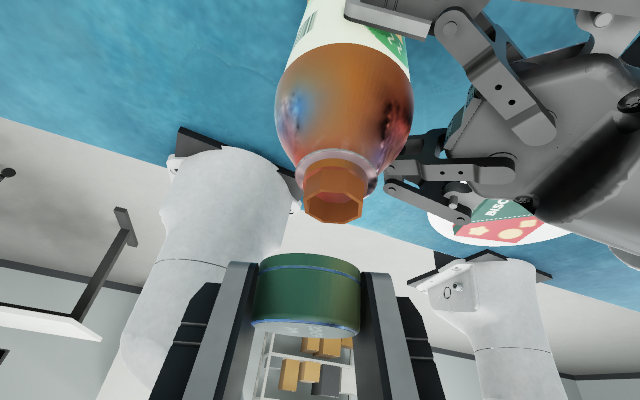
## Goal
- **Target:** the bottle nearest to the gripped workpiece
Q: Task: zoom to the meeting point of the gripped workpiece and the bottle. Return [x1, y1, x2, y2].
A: [180, 80, 450, 350]
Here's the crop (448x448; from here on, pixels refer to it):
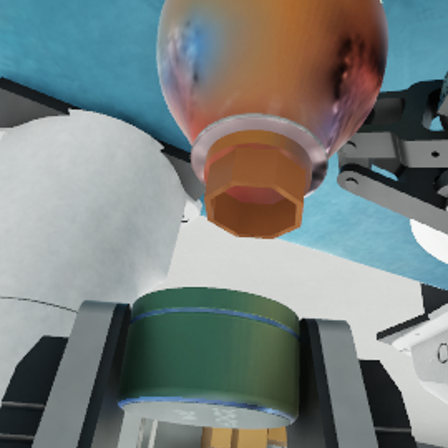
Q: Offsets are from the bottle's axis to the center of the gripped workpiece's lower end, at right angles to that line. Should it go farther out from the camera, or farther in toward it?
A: Farther out from the camera, 9.9 mm.
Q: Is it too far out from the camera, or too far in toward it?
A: Too far in toward the camera, 9.9 mm.
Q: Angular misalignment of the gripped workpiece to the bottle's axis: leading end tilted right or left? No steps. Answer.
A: left
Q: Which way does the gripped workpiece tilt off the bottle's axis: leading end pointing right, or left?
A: left
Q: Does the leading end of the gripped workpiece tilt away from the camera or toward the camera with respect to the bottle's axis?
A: toward
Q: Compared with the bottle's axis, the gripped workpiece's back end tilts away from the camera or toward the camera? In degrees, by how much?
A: 4° away
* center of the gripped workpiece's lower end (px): (215, 317)
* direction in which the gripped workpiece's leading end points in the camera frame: [0.08, -0.85, 0.52]
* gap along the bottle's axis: 29.3 mm
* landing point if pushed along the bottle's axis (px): (233, 183)
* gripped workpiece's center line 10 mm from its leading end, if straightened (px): (208, 377)
